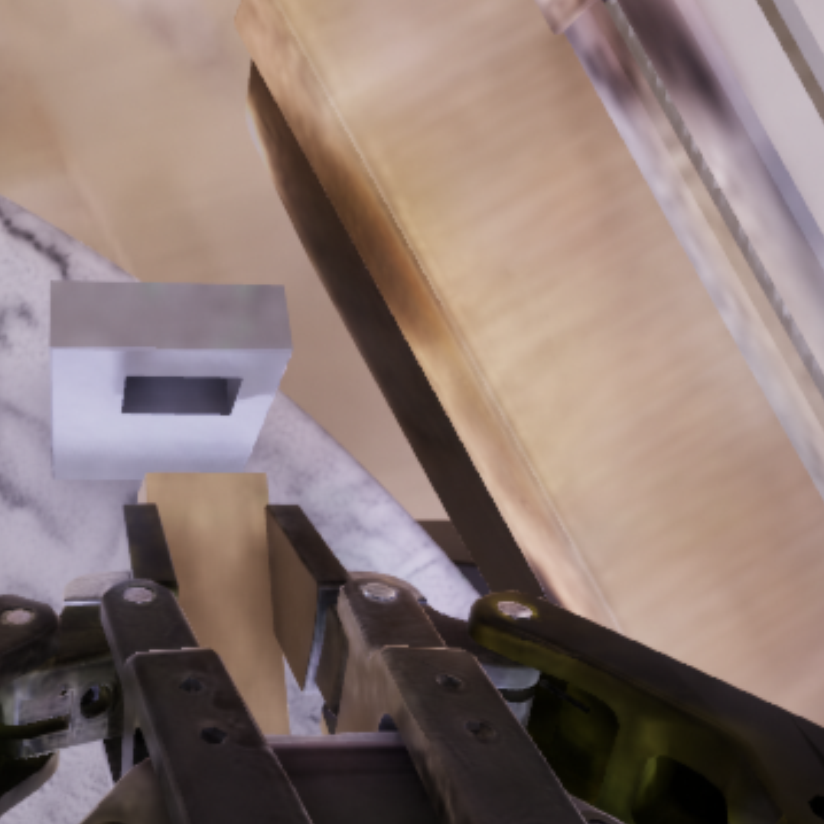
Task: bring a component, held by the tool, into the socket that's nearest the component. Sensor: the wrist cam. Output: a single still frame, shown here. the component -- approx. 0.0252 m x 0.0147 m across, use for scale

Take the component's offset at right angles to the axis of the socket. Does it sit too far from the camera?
No.
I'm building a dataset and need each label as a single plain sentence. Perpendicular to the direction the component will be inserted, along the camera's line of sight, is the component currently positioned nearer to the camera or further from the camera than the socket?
It is positioned nearer to the camera.
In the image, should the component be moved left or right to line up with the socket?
Left
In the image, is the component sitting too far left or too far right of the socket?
Right
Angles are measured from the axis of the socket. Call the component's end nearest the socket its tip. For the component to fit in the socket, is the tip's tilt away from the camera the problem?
No
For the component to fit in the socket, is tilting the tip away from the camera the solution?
Yes
